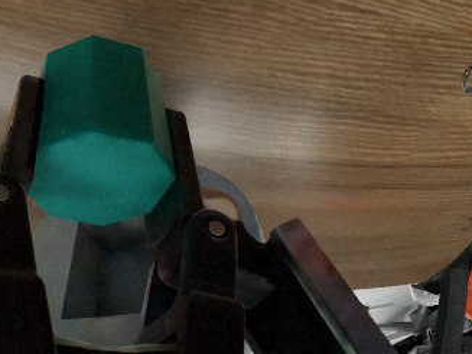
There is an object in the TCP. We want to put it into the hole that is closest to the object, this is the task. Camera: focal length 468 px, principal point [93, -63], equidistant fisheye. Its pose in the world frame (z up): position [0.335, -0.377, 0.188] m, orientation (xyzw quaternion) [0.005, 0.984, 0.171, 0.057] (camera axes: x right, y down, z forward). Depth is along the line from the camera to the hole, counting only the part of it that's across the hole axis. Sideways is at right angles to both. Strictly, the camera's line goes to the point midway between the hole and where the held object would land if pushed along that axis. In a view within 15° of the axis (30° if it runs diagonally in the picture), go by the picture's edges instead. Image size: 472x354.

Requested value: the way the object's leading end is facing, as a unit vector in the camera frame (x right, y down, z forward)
[0.45, 0.83, 0.33]
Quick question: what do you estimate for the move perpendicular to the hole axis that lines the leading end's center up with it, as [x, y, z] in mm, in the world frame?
[11.2, 4.9, 14.1]
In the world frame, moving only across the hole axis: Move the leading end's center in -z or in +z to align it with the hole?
+z
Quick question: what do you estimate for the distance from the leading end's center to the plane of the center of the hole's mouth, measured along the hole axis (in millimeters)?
31
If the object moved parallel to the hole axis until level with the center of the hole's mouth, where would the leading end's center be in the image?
[159, 220]
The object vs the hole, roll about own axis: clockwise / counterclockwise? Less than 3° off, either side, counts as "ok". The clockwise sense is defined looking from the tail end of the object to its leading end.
counterclockwise
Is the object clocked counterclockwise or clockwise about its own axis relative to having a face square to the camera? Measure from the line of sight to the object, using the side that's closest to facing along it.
clockwise
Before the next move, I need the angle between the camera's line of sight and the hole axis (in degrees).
39
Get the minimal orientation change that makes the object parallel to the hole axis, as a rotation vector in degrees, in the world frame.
[4, 2, -1]
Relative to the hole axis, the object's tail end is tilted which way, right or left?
left
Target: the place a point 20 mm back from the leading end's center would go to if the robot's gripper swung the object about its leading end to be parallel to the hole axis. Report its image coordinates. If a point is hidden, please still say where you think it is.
[97, 123]
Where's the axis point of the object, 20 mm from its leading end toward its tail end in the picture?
[95, 127]
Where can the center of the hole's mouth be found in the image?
[124, 259]
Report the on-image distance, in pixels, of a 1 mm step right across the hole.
3.0
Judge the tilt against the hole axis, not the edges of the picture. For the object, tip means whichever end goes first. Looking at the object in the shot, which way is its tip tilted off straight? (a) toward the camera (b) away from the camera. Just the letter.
b
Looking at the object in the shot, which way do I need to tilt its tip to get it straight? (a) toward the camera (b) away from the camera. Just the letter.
a
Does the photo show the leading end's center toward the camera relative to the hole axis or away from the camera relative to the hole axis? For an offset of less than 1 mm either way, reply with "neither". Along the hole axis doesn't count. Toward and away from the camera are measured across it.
away
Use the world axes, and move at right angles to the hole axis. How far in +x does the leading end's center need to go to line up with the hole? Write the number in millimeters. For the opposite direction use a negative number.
11
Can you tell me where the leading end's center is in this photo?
[124, 167]
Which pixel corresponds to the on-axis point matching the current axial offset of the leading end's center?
[83, 209]
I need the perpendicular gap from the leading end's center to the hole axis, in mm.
19
